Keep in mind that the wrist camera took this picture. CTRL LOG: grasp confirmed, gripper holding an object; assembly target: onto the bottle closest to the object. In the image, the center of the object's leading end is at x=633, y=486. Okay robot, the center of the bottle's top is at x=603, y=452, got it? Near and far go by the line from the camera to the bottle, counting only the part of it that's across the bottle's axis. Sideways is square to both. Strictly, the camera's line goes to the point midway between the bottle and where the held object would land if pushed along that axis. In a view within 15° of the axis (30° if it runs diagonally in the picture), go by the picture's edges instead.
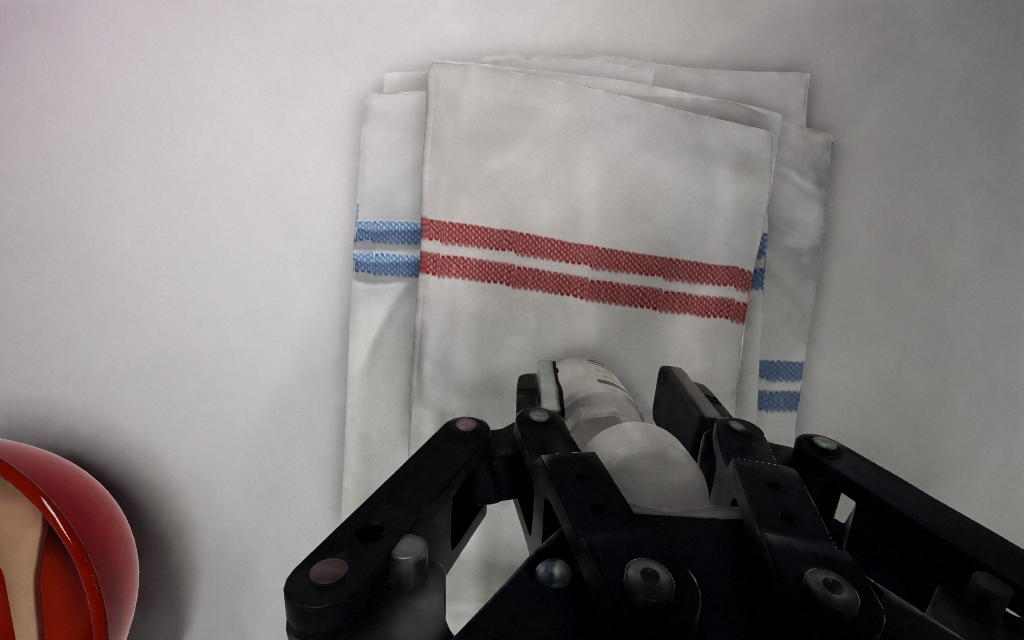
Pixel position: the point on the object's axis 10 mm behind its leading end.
x=643, y=500

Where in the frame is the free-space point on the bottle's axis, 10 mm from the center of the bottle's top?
x=609, y=463

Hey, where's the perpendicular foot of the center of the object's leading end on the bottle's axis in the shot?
x=624, y=491

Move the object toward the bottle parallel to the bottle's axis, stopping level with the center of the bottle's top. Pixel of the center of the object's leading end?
x=610, y=448

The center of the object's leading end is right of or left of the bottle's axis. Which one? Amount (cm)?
right, 0.3 cm

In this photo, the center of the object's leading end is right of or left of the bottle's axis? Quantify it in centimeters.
right, 0.3 cm

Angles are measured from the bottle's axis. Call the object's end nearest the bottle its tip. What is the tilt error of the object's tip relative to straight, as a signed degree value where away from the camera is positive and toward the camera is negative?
+4°
